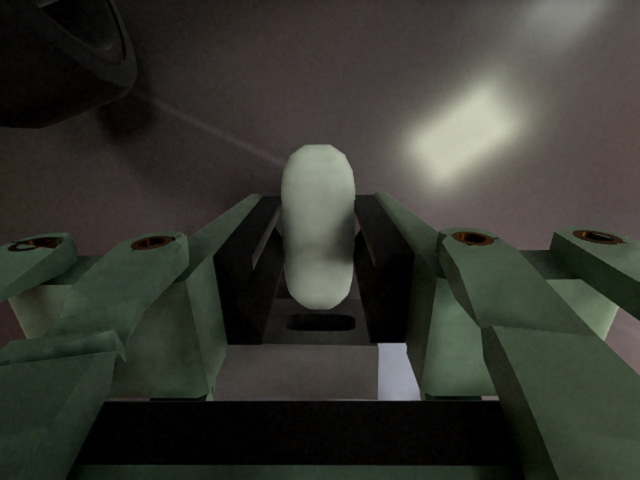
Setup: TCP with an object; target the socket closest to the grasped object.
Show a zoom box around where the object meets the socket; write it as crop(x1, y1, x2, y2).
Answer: crop(210, 70, 500, 360)
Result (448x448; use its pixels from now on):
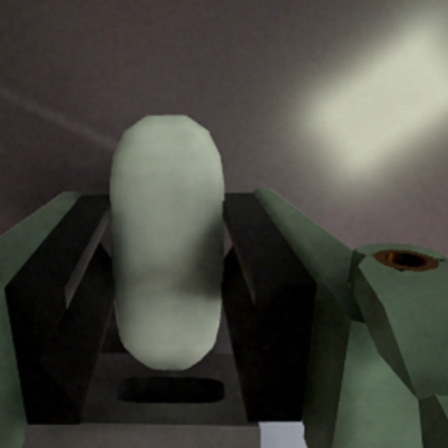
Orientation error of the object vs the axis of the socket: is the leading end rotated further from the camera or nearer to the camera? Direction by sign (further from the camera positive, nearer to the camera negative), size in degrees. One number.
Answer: +6
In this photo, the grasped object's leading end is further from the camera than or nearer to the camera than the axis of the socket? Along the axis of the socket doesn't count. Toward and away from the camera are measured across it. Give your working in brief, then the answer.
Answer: Leading end at [168, 366], socket at [169, 389]
Gap along the axis ≈ 3.4 mm
Pushed straight in, it lands at [169, 379]
Its miss has a component of 9.7 px further from the camera
Scale that way ≈ 1.88 px/mm
Offset = 9.7 / 1.88 = 5.2 mm
=> further
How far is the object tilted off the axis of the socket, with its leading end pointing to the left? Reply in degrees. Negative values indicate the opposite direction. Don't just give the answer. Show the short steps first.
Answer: Leading end at [168, 366]
50 mm back along its center line: [166, 155]
If it were straight, that would be at [165, 155]
The difference has a component of 1.4 px to the right
At about 4.6 px/mm, that's 1.4 / 4.6 = 0.3 mm
Its tail end leans asin(0.3 / 50) = 0° that way
=> 0
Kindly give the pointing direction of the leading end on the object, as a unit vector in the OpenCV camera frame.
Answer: [0.01, 0.96, 0.28]
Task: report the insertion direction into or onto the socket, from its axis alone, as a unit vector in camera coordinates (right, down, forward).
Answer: [0.02, 0.98, 0.18]
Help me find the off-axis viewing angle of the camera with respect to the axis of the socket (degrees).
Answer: 64
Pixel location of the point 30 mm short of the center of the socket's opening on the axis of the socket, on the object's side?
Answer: [167, 262]
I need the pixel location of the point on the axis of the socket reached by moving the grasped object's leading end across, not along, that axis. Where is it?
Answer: [169, 375]
